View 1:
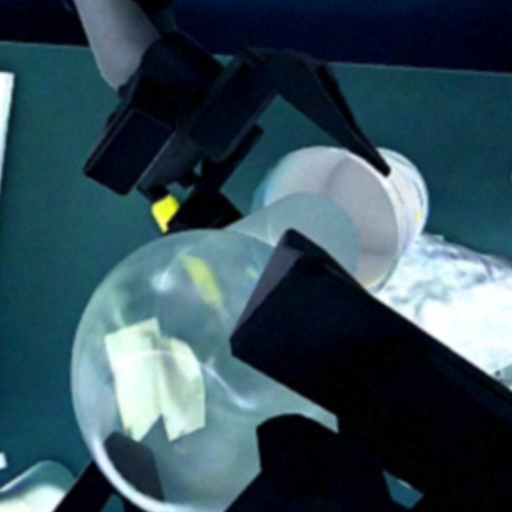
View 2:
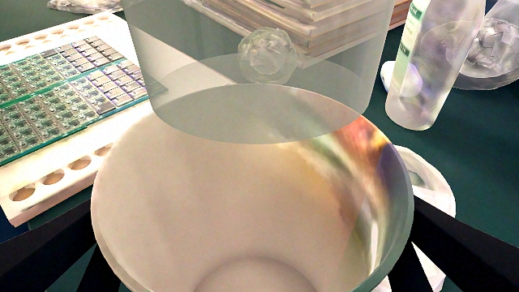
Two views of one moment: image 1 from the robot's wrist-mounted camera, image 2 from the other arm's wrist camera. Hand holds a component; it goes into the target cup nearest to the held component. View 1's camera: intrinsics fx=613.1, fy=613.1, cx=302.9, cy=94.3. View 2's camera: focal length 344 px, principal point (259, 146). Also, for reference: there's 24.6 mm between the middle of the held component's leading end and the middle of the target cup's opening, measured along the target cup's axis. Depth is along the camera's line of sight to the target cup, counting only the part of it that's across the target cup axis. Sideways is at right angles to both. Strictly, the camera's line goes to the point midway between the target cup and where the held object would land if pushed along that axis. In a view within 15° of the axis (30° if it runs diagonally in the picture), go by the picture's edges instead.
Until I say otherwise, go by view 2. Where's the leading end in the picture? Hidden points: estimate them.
(259, 86)
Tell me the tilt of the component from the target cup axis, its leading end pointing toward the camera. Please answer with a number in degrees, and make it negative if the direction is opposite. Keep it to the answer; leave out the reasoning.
9
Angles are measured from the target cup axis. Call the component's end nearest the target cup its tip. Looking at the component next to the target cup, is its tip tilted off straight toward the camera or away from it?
Its tip is tilted off toward the camera.
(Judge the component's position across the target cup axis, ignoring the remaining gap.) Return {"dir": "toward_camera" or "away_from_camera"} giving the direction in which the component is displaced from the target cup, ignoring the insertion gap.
{"dir": "away_from_camera"}
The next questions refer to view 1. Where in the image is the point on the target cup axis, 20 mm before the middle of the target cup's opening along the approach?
(308, 235)
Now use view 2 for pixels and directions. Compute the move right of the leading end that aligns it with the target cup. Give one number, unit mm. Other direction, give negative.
-1.8
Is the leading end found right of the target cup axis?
Yes
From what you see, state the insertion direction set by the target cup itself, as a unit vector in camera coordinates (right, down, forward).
[0.00, 0.74, 0.67]
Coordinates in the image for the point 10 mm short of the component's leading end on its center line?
(259, 45)
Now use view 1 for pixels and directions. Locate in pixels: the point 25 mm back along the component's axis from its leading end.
(295, 259)
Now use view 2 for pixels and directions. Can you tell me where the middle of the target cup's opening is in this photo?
(253, 166)
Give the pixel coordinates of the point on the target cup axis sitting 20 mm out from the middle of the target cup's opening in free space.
(252, 109)
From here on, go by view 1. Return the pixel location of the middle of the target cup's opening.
(320, 228)
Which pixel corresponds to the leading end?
(307, 243)
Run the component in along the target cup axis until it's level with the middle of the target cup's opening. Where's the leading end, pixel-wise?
(323, 235)
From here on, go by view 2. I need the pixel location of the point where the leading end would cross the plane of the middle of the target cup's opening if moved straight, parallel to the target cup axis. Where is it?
(259, 158)
